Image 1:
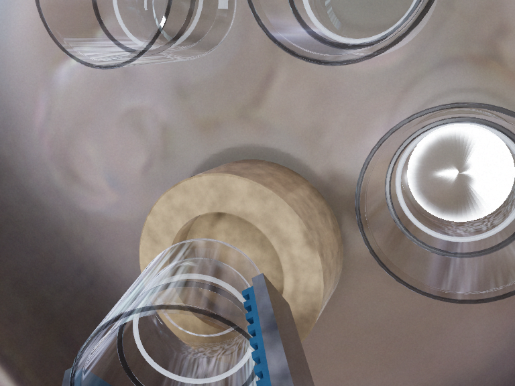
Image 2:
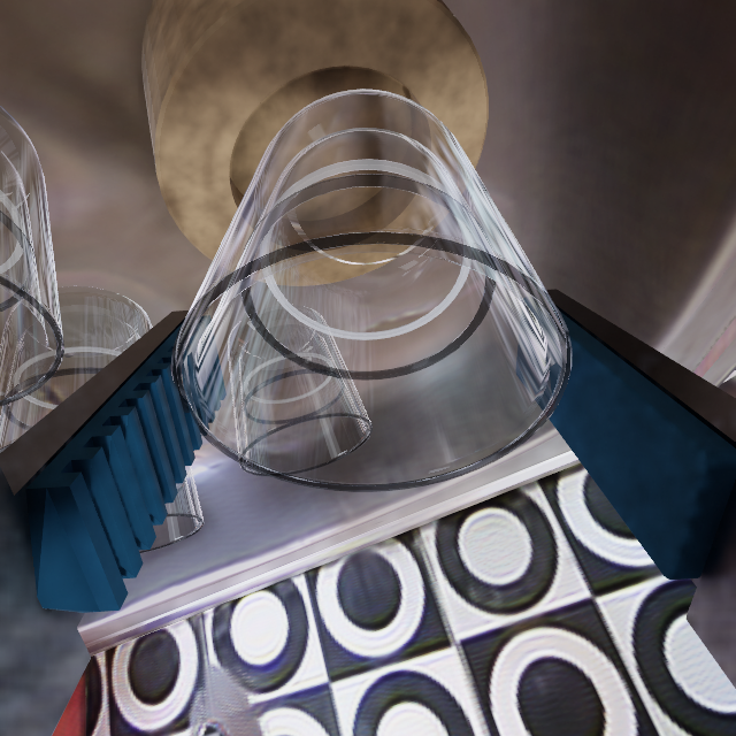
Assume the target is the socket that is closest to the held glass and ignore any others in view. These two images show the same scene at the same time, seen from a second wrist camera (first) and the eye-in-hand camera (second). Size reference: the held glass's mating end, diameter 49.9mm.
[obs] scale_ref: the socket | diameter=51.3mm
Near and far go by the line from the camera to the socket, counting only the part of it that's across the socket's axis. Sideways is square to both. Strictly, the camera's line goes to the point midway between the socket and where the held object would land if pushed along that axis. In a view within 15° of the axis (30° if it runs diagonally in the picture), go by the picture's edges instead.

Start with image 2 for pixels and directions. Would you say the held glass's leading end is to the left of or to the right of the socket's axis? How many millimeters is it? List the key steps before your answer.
Leading end at (363, 197), socket at (334, 175)
Gap along the axis ≈ 12.5 mm
Pushed straight in, it lands at (348, 164)
Its miss has a component of 17.0 px to the right
Scale that way ≈ 4.05 px/mm
Offset = 17.0 / 4.05 = 4.2 mm
Answer: Right, 4.2 mm
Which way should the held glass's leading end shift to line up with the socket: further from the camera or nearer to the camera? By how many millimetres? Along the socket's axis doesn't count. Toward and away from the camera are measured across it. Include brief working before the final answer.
Image 2: leading end at (363, 197), socket at (334, 175)
Image 1: leading end at (205, 293), socket at (223, 273)
Let g be the gap along the axis, d the offset away from image 2's camera, and s the offset to the right in image 2
s ≈ 4.2 mm
In image 2 it looks 7.1 mm out along the axis: 0.64 g + 0.77 d - 0.02 s = 7.1
In image 1 it looks 1.3 mm across the axis (down is positive): -1.0 d + 0.06 s = 1.3
Solving: g = 12.5 mm, d = -1.0 mm
Answer: Further, 1.0 mm
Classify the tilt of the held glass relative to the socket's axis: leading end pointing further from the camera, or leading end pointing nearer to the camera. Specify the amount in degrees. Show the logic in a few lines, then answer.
If it were straight, the held glass would be seen about 44° from end-on
It's seen about 28° from end-on
Its back end leans 44 - 28 = 16° nearer to the camera, so its leading end points further from the camera
Answer: Further, 16 deg
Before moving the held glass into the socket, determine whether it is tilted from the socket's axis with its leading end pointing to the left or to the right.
Right
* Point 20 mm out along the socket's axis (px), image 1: (200, 293)
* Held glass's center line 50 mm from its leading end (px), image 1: (181, 376)
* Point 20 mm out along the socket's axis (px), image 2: (358, 230)
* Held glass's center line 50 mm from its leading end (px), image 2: (370, 351)
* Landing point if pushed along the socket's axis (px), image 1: (219, 281)
